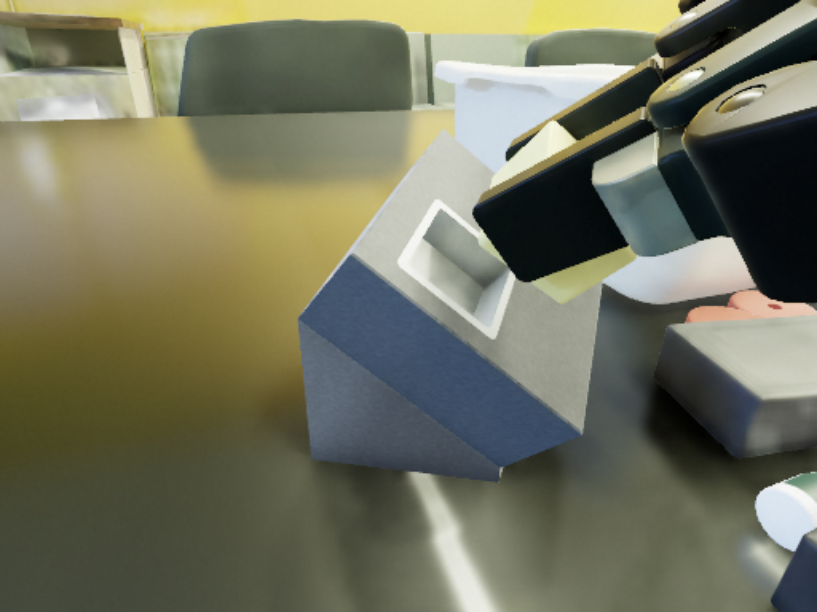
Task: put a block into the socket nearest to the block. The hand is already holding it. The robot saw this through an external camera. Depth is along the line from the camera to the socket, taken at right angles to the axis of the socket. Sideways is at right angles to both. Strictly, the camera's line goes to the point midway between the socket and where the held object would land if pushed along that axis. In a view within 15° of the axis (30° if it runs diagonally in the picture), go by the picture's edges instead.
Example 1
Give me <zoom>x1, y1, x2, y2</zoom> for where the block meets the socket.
<zoom>370, 160, 630, 420</zoom>
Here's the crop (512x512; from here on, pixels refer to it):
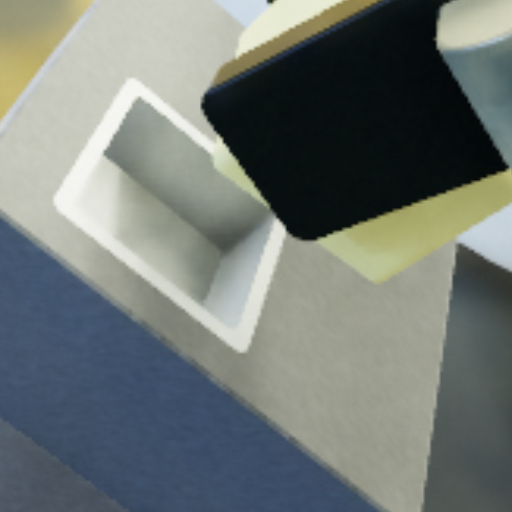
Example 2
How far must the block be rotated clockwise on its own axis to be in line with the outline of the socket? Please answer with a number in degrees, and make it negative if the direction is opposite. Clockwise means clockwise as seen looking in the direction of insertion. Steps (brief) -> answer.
Across its leading end, its midline runs from [222, 95] to [381, 215]
Matched to the socket, that would run from [225, 87] to [380, 224]
So it's rolled about 8° counterclockwise
Answer: 8
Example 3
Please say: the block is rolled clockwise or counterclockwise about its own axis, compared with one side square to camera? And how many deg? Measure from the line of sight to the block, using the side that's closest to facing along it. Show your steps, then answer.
Across its leading end, its midline runs from [222, 95] to [381, 215]
Square to the camera, that would run from [237, 74] to [371, 240]
So it's rolled about 26° counterclockwise
Answer: counterclockwise, 26°
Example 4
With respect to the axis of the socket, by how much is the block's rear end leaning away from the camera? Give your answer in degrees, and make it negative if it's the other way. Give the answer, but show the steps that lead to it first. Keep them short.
If it were straight, the block would be seen about 60° from end-on
It's seen about 60° from end-on
Its rear end leans 60 - 60 = 0°
Answer: 0
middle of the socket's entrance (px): [184, 207]
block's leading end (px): [304, 157]
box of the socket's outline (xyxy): [71, 93, 278, 334]
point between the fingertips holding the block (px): [283, 97]
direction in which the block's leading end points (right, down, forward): [-0.55, 0.46, 0.70]
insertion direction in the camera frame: [-0.53, 0.48, 0.70]
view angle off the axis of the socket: 53°
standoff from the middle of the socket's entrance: 19.5 mm
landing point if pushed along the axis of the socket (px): [209, 235]
